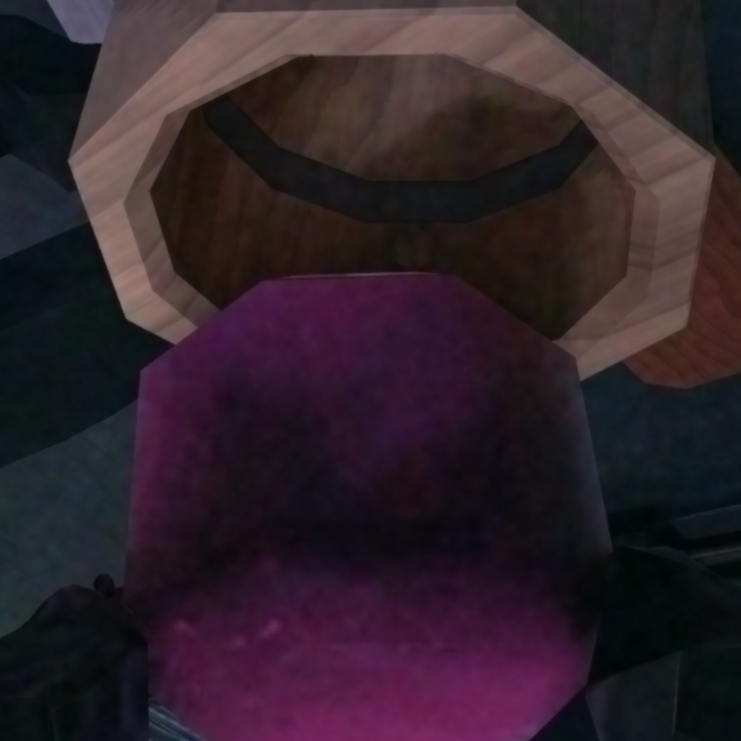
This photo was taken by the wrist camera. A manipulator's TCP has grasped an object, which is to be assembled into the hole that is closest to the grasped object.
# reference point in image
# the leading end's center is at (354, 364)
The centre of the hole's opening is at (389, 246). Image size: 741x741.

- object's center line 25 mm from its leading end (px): (373, 717)
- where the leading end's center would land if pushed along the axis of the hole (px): (365, 266)
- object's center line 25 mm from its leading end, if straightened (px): (314, 727)

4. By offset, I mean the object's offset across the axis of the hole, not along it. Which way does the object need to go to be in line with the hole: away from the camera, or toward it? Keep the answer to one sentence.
It needs to go toward the camera.

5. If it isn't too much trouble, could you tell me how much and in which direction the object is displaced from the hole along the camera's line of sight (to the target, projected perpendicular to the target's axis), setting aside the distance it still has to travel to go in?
2.5 mm away from the camera

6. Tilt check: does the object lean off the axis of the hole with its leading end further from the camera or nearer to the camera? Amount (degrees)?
further, 5°

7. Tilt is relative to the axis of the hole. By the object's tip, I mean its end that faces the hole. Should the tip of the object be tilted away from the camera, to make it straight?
No

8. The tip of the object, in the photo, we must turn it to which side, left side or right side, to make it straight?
right

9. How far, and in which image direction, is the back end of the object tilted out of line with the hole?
7° to the right

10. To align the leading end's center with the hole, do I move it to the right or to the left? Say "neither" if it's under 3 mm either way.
neither

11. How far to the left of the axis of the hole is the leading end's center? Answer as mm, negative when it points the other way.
1.6
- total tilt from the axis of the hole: 9°
